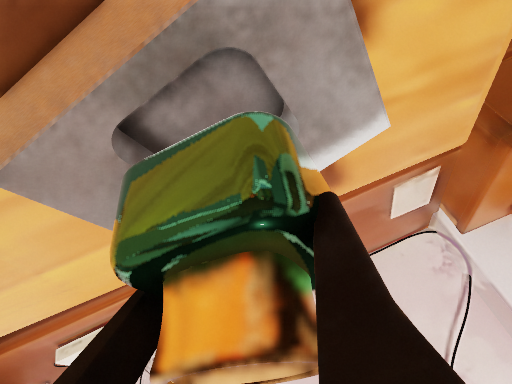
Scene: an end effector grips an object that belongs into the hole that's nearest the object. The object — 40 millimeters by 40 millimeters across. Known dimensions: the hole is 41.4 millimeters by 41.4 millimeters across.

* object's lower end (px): (232, 184)
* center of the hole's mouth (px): (214, 139)
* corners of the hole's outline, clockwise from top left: (93, 142), (235, 29), (308, 136), (201, 207)
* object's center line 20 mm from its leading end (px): (238, 262)
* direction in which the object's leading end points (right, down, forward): [-0.10, -0.81, 0.57]
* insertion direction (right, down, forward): [-0.32, -0.74, 0.59]
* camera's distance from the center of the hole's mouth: 9.2 cm
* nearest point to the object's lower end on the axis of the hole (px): (231, 185)
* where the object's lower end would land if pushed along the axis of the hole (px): (215, 138)
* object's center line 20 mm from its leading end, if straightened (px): (259, 256)
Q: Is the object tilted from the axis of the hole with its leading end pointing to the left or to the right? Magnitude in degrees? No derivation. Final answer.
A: 13° right
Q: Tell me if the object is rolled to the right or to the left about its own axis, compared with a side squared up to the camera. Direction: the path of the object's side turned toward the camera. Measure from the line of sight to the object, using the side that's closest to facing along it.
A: left
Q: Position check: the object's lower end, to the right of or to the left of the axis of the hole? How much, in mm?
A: 0.3 mm right
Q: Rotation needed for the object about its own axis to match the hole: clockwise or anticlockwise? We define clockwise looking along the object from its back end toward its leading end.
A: anticlockwise
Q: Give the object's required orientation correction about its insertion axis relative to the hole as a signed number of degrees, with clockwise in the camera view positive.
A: -2°
